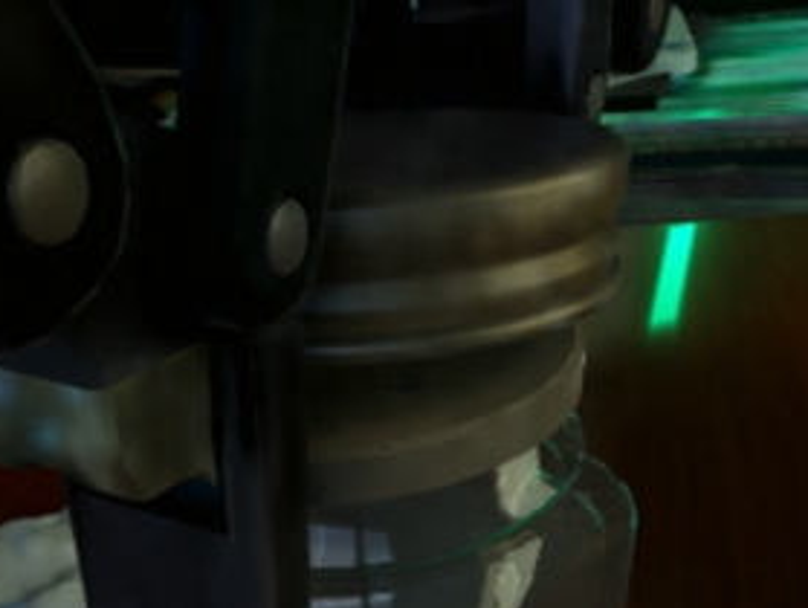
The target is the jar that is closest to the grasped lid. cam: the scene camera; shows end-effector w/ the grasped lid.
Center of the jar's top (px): (345, 347)
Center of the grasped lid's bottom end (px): (351, 281)
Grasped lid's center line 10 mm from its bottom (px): (349, 169)
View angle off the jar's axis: 66 deg
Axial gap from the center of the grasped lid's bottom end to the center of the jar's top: 4.9 mm
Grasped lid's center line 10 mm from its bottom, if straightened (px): (340, 171)
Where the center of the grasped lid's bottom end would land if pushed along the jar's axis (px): (356, 329)
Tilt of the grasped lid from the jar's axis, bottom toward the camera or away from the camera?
Toward
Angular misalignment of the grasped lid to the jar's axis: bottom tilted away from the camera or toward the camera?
Toward
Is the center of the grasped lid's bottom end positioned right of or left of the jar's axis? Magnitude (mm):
Right, 1.2 mm
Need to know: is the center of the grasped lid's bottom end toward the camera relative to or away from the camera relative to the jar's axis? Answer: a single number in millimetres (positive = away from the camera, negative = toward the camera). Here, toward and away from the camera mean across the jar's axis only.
+3.8
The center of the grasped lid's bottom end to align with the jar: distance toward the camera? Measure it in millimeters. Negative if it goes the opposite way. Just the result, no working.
+3.8
